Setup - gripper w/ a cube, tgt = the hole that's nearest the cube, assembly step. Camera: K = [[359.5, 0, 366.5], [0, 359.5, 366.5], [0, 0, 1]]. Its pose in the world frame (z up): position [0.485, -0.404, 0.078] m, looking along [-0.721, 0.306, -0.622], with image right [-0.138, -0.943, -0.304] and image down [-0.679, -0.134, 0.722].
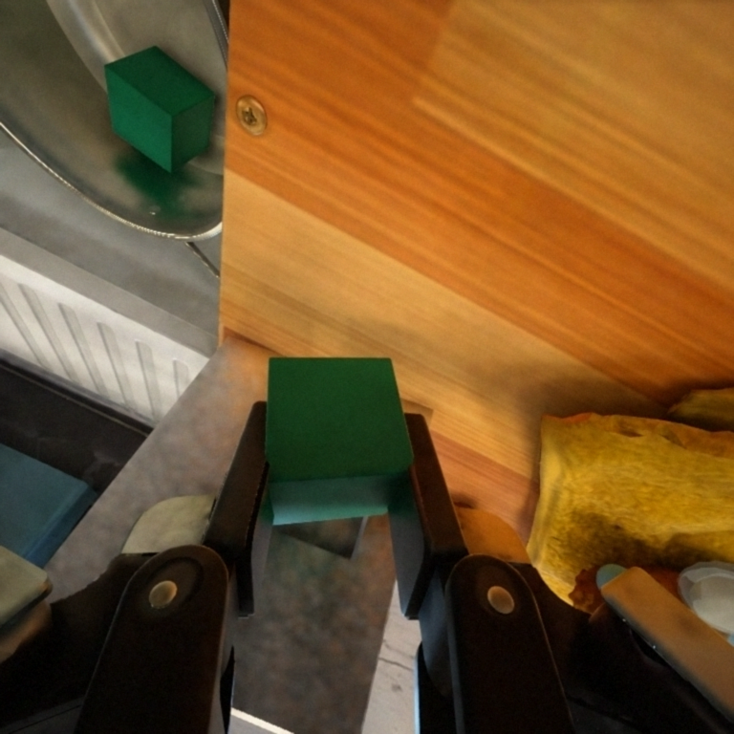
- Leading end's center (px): (325, 464)
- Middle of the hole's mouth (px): (322, 488)
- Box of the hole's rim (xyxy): [250, 428, 384, 561]
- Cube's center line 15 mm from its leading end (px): (331, 439)
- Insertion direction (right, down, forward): [-0.17, 0.60, 0.78]
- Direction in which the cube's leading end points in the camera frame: [-0.18, 0.61, 0.77]
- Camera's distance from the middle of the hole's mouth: 11.3 cm
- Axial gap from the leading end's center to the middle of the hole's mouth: 12.3 mm
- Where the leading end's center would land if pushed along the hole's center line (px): (322, 480)

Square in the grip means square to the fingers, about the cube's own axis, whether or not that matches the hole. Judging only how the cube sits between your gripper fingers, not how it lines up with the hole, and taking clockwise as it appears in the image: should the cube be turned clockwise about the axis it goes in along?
Yes

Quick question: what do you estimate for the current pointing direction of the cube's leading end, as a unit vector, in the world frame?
[-0.95, 0.32, 0.02]

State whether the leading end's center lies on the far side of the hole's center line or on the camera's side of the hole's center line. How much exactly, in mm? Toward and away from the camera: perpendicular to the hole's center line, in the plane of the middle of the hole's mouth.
2.4 mm to the far side

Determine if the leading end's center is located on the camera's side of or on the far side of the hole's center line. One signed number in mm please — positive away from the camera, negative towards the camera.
2.4

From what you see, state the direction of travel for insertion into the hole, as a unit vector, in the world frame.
[-0.95, 0.31, 0.00]

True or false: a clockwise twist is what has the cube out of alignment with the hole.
False

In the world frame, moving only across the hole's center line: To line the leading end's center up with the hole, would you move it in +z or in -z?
+z

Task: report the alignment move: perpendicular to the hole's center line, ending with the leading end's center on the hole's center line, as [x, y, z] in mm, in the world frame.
[-0.3, -1.0, 2.2]
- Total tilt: 1°
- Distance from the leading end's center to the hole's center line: 2.5 mm
